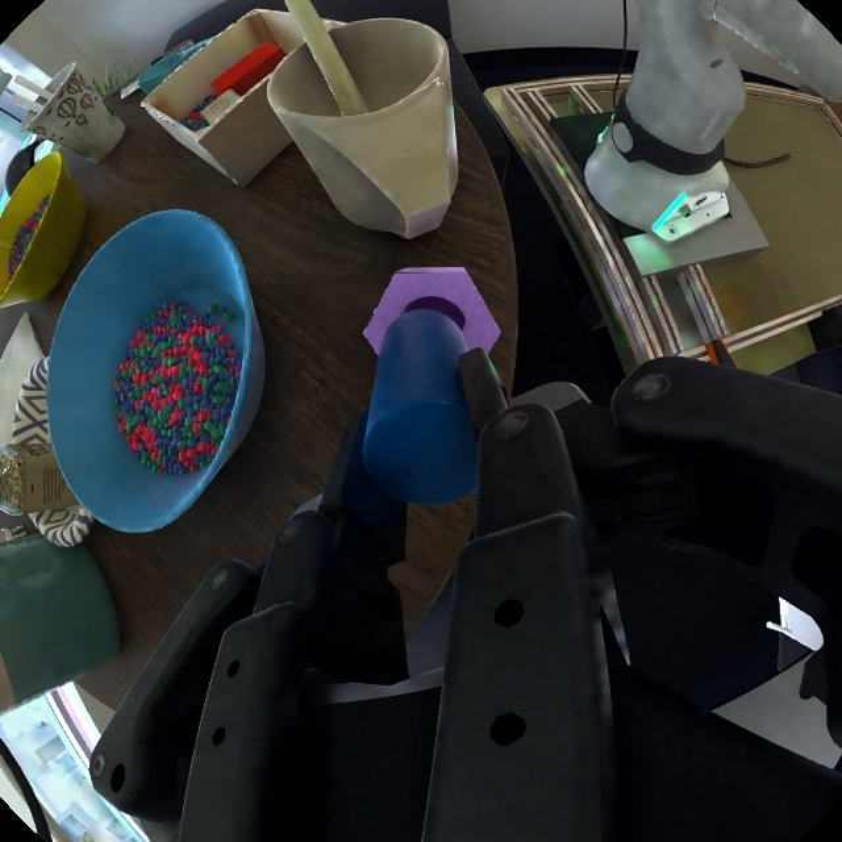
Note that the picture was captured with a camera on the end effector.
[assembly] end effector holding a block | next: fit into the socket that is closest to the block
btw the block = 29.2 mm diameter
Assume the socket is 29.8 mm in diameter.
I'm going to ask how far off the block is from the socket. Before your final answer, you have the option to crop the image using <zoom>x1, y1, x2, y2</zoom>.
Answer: <zoom>310, 220, 600, 510</zoom>
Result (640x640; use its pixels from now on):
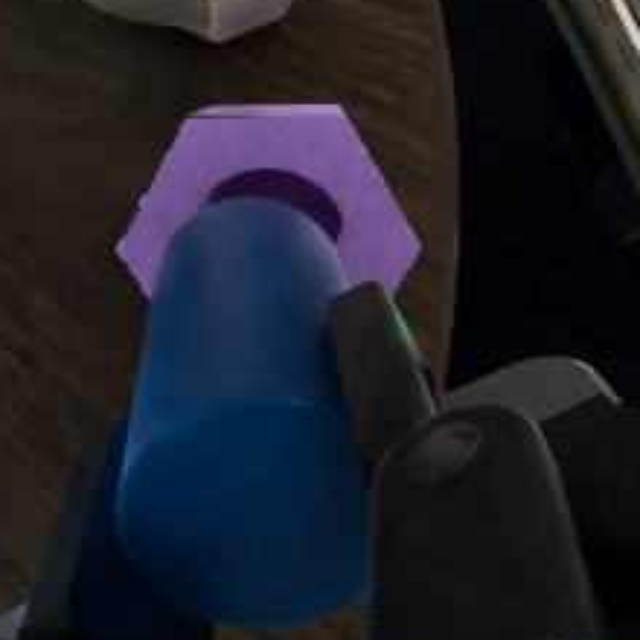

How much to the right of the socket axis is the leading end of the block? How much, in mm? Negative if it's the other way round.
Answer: -1.6

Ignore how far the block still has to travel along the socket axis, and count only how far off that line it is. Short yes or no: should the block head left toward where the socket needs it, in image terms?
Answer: No

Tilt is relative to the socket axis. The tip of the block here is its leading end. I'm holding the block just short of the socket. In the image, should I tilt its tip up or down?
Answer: Down
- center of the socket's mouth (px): (267,247)
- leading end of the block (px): (249,285)
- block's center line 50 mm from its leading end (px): (262,469)
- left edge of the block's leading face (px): (155,287)
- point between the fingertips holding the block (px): (266,421)
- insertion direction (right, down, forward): [0.07, -0.42, 0.90]
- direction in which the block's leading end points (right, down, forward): [-0.02, -0.55, 0.83]
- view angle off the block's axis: 23°

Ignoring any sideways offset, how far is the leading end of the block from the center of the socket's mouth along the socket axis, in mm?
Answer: Unclear when looking along the axis: probably 15 to 32 mm. A side view would help.
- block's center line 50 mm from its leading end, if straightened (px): (215,408)
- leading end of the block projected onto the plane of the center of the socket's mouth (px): (258,251)
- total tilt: 10°
